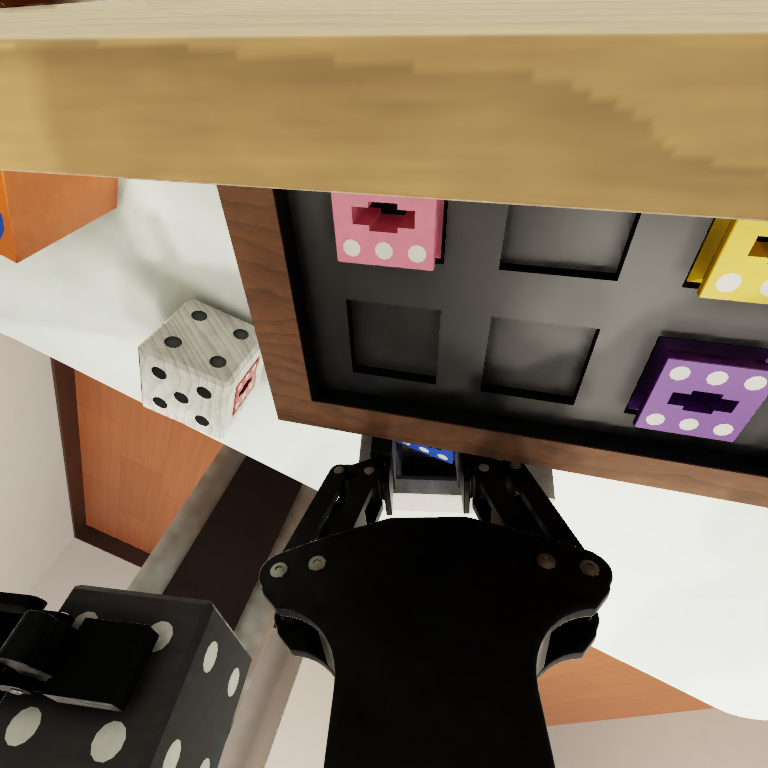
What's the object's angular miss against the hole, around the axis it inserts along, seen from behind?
20 degrees clockwise
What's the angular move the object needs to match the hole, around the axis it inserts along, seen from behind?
20 degrees counterclockwise
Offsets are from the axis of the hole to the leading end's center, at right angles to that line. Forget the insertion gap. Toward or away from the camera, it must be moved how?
Toward the camera
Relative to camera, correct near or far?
Near
